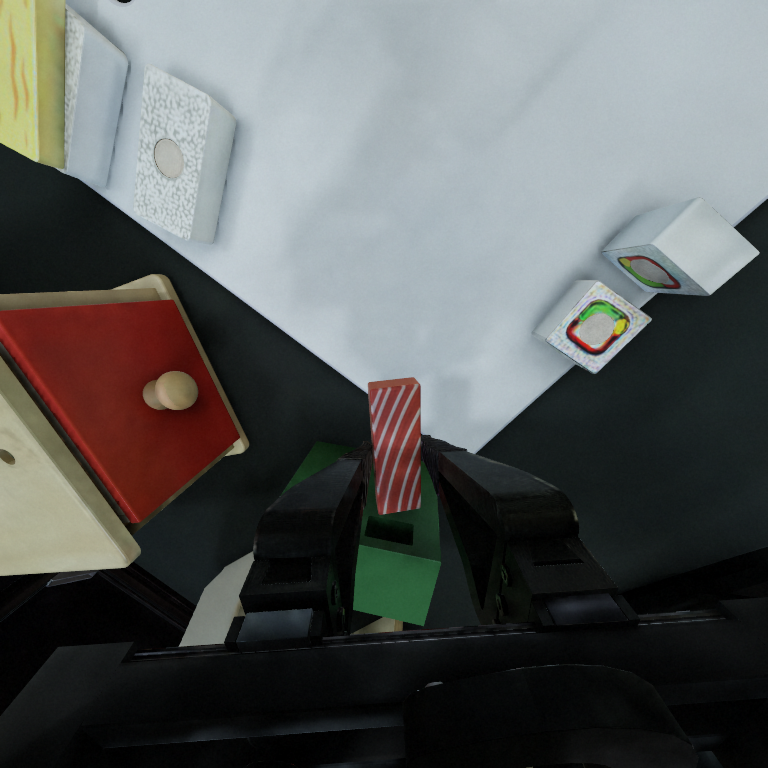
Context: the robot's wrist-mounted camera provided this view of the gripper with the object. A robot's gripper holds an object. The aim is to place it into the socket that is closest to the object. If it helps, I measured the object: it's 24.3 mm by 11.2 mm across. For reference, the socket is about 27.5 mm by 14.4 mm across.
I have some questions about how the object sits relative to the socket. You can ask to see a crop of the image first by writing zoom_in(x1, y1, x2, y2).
zoom_in(290, 340, 520, 570)
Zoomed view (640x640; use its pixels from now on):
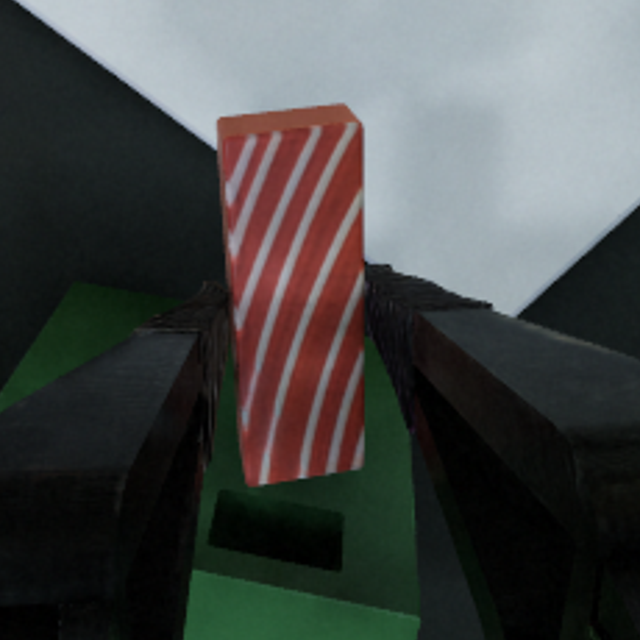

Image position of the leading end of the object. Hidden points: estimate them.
(300, 459)

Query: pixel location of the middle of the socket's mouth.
(277, 528)

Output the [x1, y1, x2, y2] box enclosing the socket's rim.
[206, 488, 344, 573]

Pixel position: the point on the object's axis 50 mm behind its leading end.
(291, 245)

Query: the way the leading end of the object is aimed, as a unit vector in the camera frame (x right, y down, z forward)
[0.05, 0.94, 0.34]

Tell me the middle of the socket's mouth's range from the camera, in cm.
18.0 cm

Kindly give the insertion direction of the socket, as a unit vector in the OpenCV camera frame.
[-0.11, 0.92, 0.37]

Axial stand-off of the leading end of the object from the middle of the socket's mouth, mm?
15 mm

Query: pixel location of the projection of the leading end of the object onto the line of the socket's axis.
(286, 472)

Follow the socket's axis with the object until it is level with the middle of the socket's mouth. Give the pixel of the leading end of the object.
(291, 514)

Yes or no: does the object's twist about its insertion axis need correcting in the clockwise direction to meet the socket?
Yes

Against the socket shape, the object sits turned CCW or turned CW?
CCW

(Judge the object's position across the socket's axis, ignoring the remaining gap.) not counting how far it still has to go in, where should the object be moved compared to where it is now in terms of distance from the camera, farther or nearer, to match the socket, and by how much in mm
nearer, 4 mm

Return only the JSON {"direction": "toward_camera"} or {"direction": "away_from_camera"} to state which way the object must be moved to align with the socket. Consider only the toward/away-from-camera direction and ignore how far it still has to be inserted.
{"direction": "toward_camera"}

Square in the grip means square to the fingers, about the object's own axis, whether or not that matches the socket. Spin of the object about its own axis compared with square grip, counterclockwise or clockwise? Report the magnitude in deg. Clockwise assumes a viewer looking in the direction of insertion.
counterclockwise, 8°

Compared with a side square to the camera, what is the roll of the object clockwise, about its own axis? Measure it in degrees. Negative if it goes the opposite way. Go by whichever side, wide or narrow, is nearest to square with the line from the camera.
-10

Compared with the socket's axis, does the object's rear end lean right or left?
left

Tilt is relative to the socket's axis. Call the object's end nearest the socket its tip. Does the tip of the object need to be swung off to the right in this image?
No.
